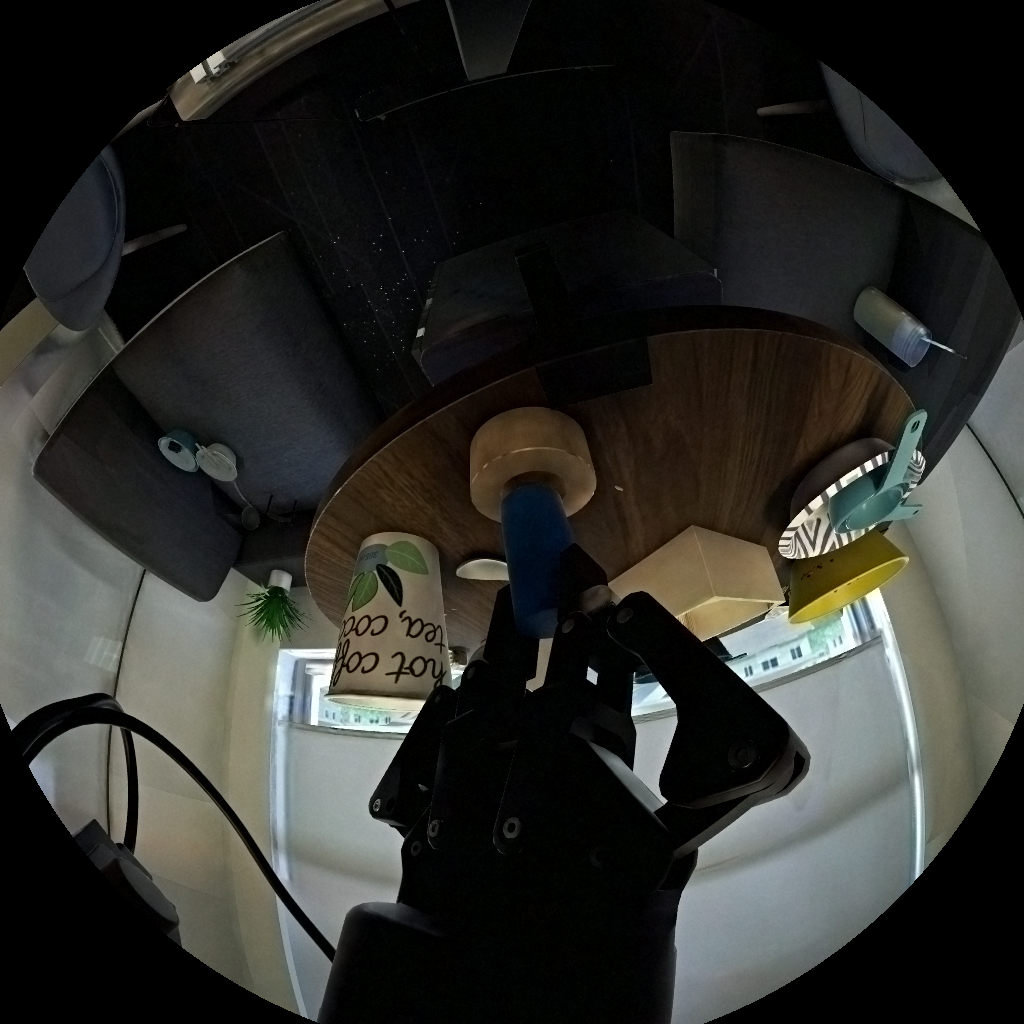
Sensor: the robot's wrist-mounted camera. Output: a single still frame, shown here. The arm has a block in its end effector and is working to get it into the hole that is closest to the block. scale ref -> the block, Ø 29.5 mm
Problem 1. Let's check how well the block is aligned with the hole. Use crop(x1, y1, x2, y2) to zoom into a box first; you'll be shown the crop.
crop(410, 430, 660, 680)
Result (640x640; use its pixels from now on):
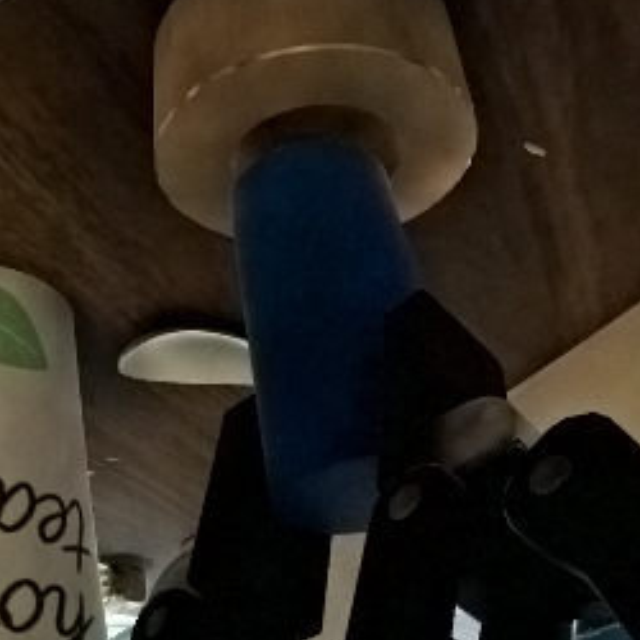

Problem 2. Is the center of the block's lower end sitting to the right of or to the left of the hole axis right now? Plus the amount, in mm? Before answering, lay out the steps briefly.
Leading end at [309, 196], hole at [317, 160]
Gap along the axis ≈ 8.1 mm
Pushed straight in, it lands at [305, 161]
Its miss has a component of 11.8 px to the left
Scale that way ≈ 5.34 px/mm
Offset = 11.8 / 5.34 = 2.2 mm
=> Left, 2.2 mm

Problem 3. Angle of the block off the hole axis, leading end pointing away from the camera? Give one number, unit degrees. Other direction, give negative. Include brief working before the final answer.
Leading end at [309, 196]
50 mm back along its center line: [359, 441]
If it were straight, that would be at [338, 457]
The difference has a component of 11.1 px nearer to the camera
At about 2.15 px/mm, that's 11.1 / 2.15 = 5.2 mm
Its tail end leans asin(5.2 / 50) = 6° that way, so its leading end points further from the camera
=> 6

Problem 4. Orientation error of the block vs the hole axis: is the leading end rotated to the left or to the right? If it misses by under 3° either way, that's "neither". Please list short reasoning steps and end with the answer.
Leading end at [309, 196]
50 mm back along its center line: [359, 441]
If it were straight, that would be at [338, 457]
The difference has a component of 23.4 px to the right
At about 6.47 px/mm, that's 23.4 / 6.47 = 3.6 mm
Its tail end leans asin(3.6 / 50) = 4° that way, so its leading end points to the left
=> Left
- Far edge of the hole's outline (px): [322, 208]
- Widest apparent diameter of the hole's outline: 171 px
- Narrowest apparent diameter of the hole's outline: 103 px
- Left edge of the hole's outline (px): [232, 170]
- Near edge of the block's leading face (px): [301, 141]
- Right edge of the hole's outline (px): [401, 150]
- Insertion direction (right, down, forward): [-0.06, -0.82, 0.56]
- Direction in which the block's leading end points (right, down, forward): [-0.12, -0.75, 0.65]
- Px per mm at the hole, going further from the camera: 3.2
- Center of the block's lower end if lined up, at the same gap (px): [321, 195]
